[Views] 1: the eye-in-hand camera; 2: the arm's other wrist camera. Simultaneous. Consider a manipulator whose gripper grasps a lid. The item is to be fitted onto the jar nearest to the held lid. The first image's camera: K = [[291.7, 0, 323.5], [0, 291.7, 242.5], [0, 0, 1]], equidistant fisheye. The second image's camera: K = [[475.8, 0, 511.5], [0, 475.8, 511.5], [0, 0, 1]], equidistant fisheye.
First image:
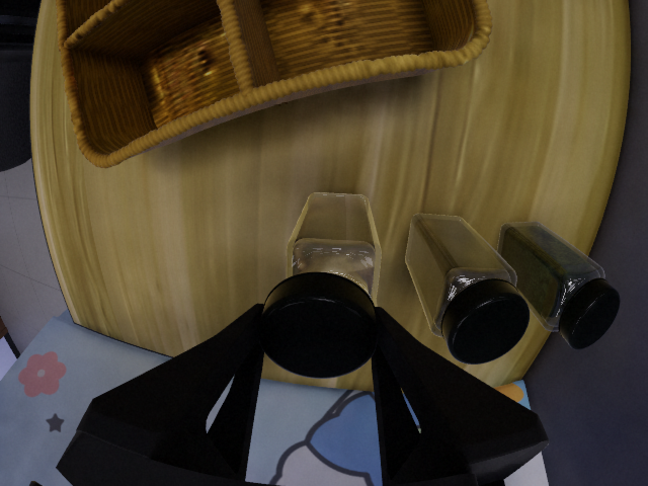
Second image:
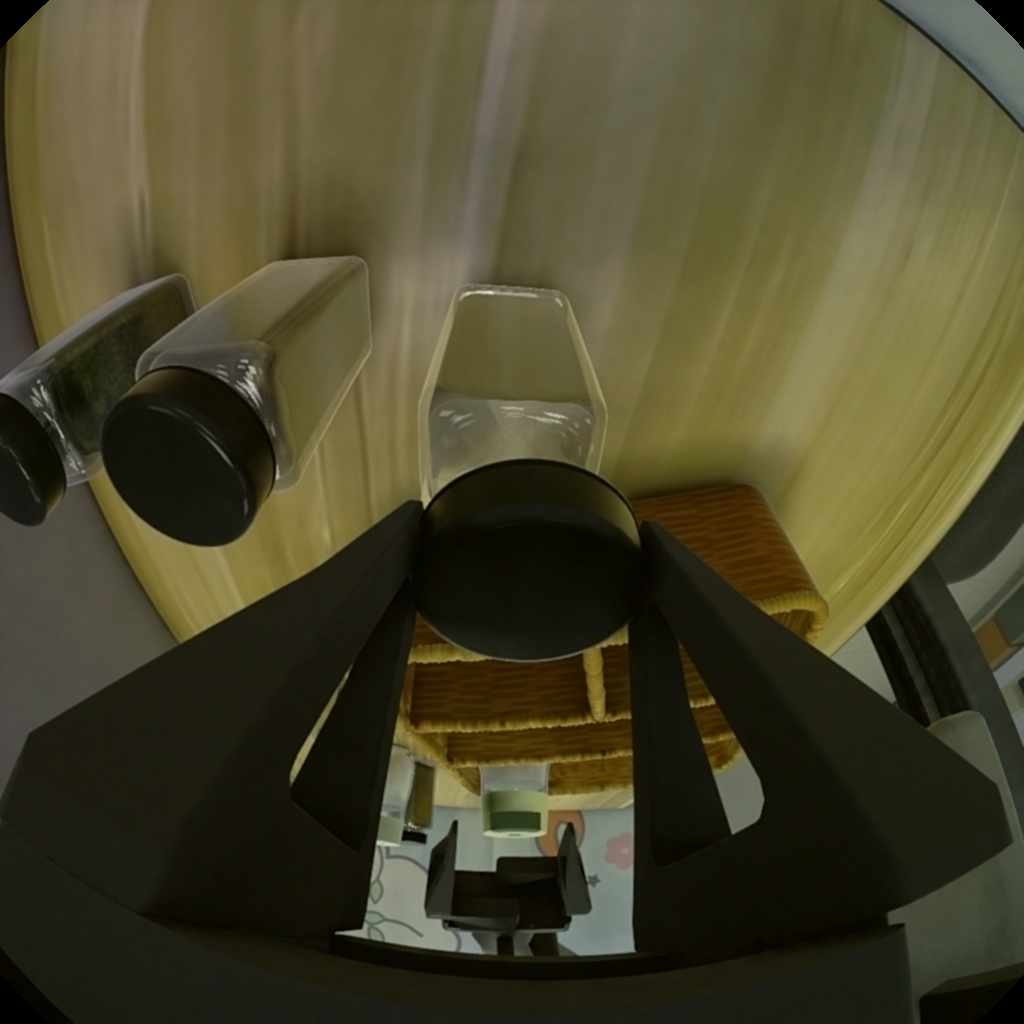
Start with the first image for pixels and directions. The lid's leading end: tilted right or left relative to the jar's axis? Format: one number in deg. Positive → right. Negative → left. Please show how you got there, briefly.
Leading end at (319, 319)
10 mm back along its center line: (317, 337)
If it were straight, that would be at (317, 336)
The difference has a component of 0.2 px right
At about 2.81 px/mm, that's 0.2 / 2.81 = 0.1 mm
Its rear end leans asin(0.1 / 10) = 1° that way, so its leading end points left
=> -1

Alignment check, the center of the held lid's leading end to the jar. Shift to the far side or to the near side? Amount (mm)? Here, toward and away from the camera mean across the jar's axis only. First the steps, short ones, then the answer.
The first image: leading end at (319, 319), jar at (330, 311)
The second image: leading end at (527, 549), jar at (508, 534)
Let g be the gap along the axis, d the offset away from the first image's camera, and s the offset to the right in the first image
s ≈ -3.8 mm
In the first image it looks 3.4 mm out along the axis: 0.61 g + 0.79 d + 0.02 s = 3.4
In the second image it looks 2.8 mm out along the axis: 0.72 g - 0.69 d - 0.08 s = 2.8
Solving: g = 4.4 mm, d = 1.0 mm
=> Near side, 1.0 mm

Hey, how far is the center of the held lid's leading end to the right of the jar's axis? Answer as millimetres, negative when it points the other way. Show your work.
Leading end at (319, 319), jar at (330, 311)
Gap along the axis ≈ 4.4 mm
Pushed straight on, it lands at (320, 312)
Its miss has a component of 9.7 px left
Scale that way ≈ 2.54 px/mm
Offset = 9.7 / 2.54 = 3.8 mm
=> -3.8

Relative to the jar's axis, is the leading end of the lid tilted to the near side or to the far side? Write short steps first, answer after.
If it were straight, the lid would be seen about 39° from end-on
It's seen about 41° from end-on
Its rear end leans 41 - 39 = 2° to the far side, so its leading end points to the near side
=> Near side
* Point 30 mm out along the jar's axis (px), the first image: (325, 368)
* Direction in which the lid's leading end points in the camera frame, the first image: [0.06, -0.44, 0.90]
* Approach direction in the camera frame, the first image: [0.06, -0.41, 0.91]
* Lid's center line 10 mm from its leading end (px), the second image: (529, 588)
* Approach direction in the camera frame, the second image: [0.00, -0.68, 0.73]
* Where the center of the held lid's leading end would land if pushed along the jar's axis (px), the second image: (527, 533)

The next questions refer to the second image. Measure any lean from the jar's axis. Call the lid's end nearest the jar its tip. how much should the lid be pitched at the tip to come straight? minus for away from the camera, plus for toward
+2°
